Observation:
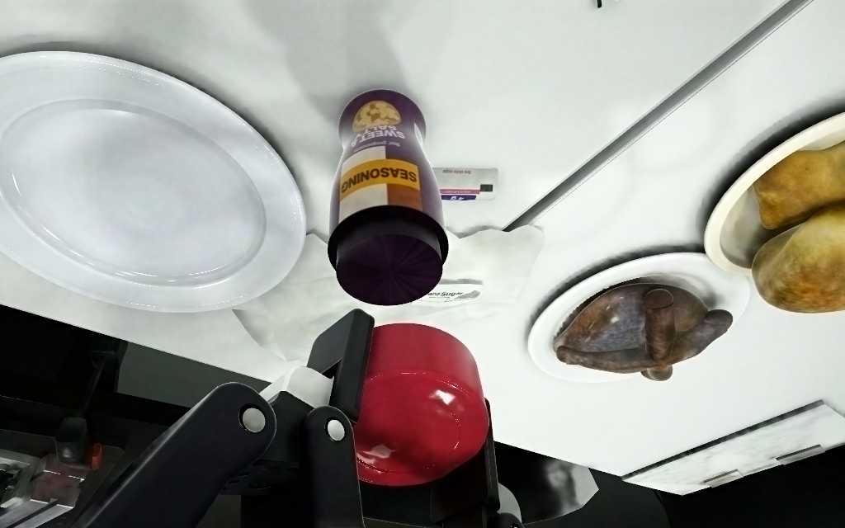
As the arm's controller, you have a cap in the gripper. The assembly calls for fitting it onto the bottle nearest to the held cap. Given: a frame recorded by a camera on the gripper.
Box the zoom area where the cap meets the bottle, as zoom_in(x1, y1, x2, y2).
zoom_in(230, 130, 570, 470)
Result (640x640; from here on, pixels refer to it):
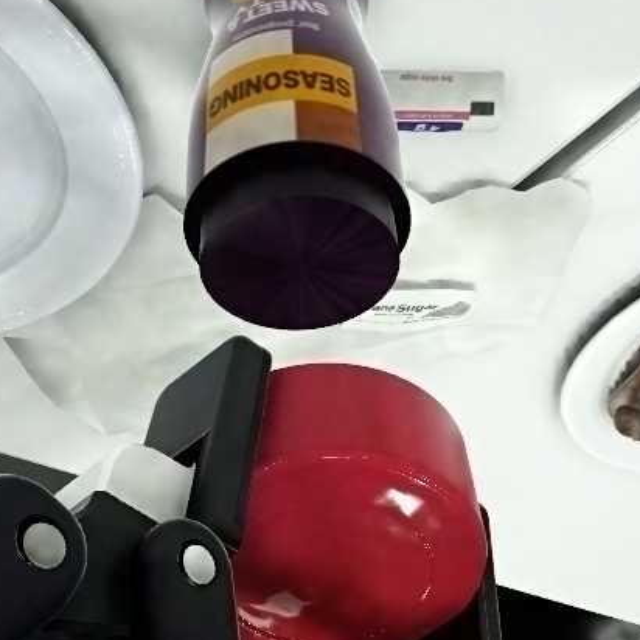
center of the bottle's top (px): (300, 268)
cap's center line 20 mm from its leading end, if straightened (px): (329, 592)
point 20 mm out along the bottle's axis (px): (304, 344)
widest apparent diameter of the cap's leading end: 293 px
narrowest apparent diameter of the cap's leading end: 210 px
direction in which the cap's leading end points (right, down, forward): [-0.07, -0.52, 0.85]

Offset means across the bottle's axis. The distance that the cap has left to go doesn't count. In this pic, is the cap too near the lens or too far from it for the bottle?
Too near

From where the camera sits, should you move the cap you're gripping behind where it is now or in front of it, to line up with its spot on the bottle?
Behind

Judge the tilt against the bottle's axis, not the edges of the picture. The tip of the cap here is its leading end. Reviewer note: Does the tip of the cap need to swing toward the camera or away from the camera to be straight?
The tip needs to swing 16° toward the camera.

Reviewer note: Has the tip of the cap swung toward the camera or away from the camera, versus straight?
The tip has swung 16° away from the camera.
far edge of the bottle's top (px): (304, 330)
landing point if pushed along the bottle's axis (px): (309, 260)
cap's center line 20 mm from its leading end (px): (326, 573)
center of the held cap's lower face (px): (322, 475)
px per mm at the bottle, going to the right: 4.8

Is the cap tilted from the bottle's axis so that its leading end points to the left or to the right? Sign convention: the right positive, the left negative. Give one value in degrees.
1
